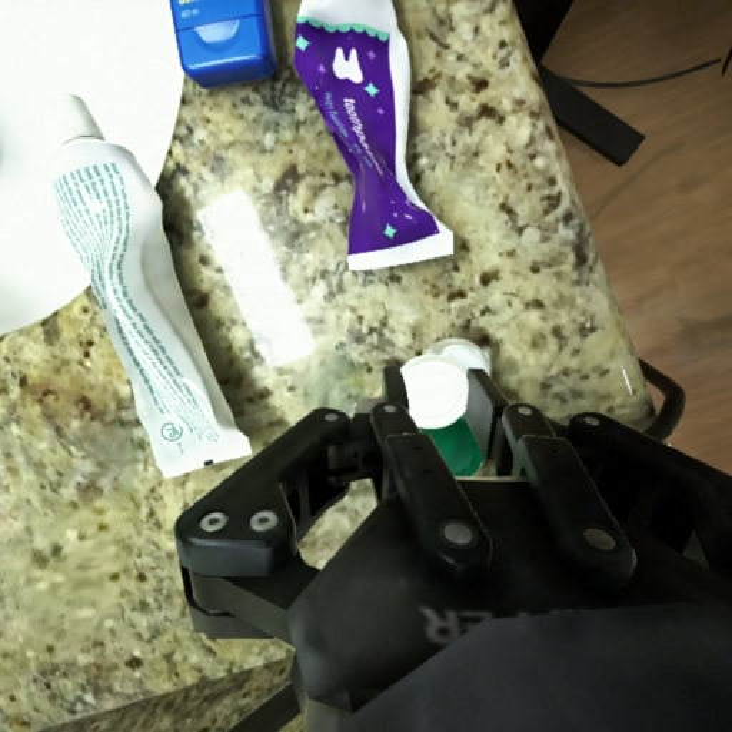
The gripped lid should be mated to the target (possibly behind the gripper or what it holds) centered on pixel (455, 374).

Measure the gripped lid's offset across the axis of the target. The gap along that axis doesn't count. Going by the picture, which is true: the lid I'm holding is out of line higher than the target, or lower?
lower

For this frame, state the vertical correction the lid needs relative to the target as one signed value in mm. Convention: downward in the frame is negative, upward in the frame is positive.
+5 mm

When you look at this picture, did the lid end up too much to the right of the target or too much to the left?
left

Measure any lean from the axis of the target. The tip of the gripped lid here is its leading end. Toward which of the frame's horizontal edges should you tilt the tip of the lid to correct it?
Toward the bottom edge

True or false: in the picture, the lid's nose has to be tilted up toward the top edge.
False
